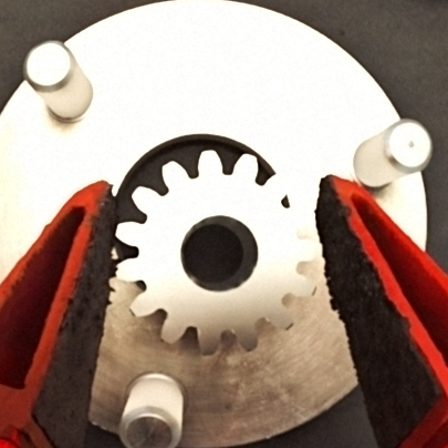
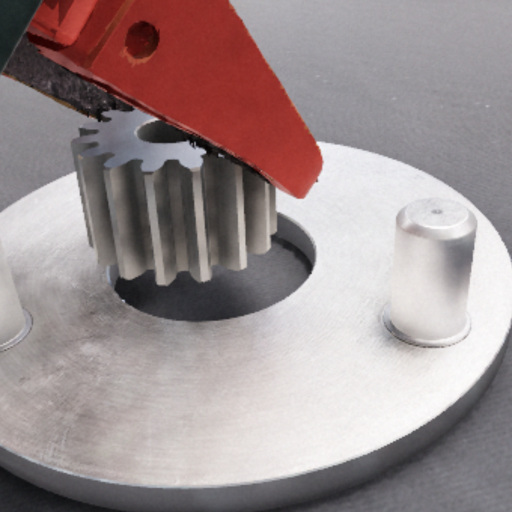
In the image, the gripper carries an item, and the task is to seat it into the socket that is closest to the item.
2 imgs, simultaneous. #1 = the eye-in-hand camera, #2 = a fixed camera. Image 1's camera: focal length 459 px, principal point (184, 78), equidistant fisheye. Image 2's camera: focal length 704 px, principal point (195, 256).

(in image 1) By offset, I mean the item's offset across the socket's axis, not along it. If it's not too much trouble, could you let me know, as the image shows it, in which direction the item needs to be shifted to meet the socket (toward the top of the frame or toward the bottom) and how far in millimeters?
Toward the top of the frame, 9 mm

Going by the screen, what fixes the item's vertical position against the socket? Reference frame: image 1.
Bring it higher

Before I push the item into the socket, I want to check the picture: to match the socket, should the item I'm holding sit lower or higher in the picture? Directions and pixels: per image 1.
higher

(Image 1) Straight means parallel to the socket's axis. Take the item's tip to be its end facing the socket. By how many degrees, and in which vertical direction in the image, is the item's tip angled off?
2° down

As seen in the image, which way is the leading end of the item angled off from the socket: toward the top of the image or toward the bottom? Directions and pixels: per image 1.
bottom

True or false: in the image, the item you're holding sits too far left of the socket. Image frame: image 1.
False
